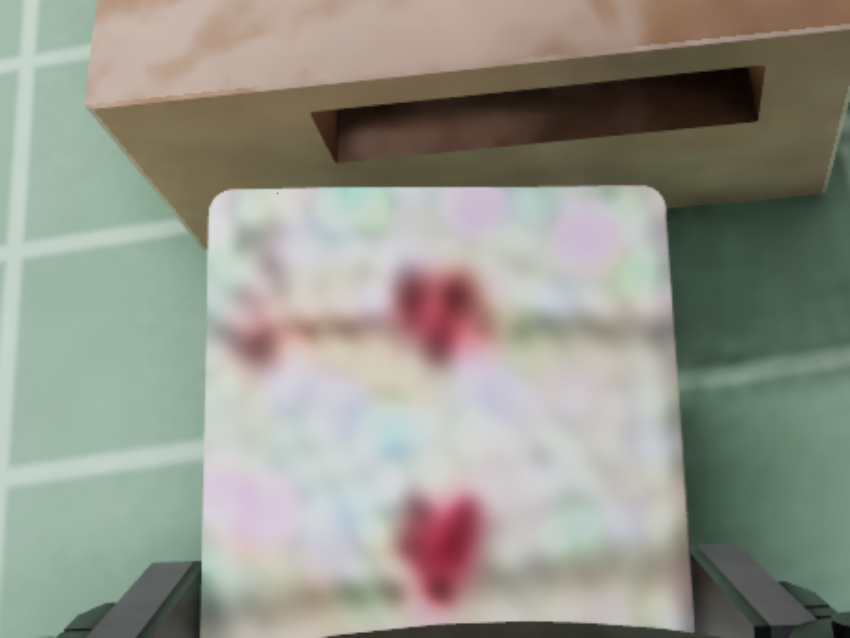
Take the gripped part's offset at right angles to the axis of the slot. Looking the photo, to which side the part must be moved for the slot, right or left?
Right
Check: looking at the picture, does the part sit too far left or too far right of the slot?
Too far left
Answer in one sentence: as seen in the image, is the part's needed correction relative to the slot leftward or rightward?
Its needed correction is rightward.
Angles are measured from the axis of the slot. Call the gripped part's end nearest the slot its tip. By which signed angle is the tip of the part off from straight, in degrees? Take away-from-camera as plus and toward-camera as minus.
-14.9°
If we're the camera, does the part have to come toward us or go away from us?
away from us
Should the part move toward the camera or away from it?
away
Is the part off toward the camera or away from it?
toward
